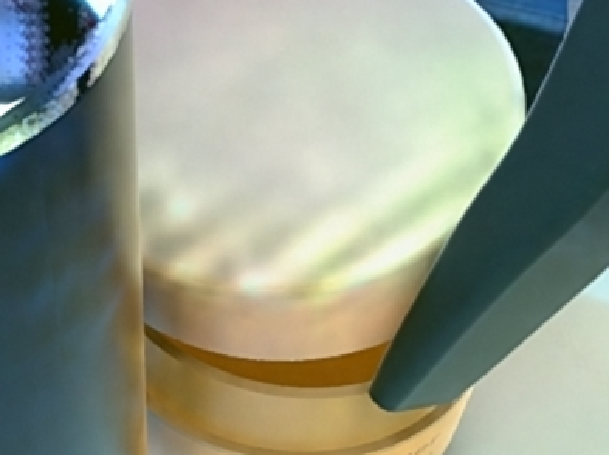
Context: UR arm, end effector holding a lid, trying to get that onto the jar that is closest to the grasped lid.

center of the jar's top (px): (302, 238)
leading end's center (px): (300, 176)
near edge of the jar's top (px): (285, 398)
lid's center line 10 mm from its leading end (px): (292, 133)
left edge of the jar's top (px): (97, 212)
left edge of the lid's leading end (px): (74, 174)
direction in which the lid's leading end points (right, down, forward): [-0.02, 0.51, 0.86]
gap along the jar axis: 11.7 mm
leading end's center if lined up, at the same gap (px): (307, 189)
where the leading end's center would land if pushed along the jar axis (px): (295, 225)

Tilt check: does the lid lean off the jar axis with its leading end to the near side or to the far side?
far side

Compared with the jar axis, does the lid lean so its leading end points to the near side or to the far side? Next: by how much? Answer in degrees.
2.7° to the far side

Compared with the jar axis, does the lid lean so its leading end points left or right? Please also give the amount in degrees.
10.9° right

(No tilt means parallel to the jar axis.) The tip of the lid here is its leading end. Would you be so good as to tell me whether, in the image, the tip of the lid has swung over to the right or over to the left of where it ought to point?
It has swung 10.9° over to the right.

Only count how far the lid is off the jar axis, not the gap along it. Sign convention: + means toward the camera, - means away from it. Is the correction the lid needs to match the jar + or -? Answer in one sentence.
The correction is +.

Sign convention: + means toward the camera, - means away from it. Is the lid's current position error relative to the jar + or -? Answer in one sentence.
The error is -.

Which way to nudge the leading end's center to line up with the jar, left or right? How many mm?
1.2 mm right

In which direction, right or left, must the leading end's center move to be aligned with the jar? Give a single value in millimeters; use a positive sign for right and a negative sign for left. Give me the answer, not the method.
1.2
